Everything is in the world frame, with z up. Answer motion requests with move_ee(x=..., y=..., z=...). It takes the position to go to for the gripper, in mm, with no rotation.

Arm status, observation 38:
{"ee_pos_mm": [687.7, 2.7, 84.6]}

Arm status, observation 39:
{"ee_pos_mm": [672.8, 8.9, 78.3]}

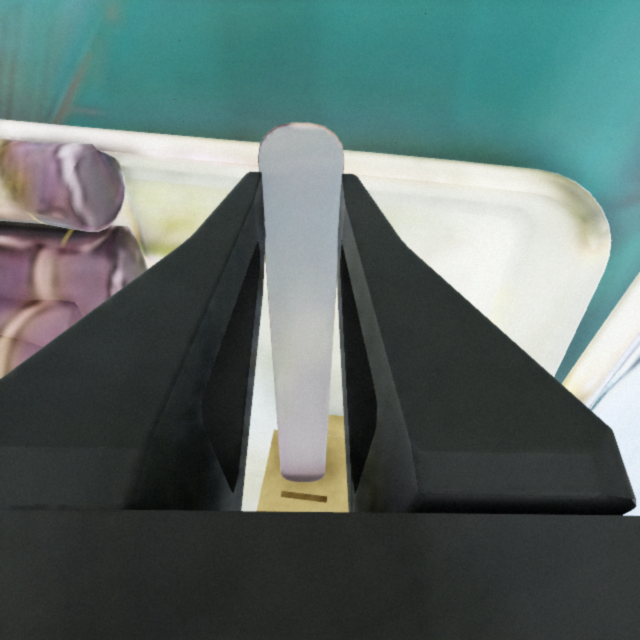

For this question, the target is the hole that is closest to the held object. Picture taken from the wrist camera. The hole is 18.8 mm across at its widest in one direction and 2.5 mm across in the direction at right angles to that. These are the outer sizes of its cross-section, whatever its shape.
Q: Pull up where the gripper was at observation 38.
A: [687.7, 2.7, 84.6]
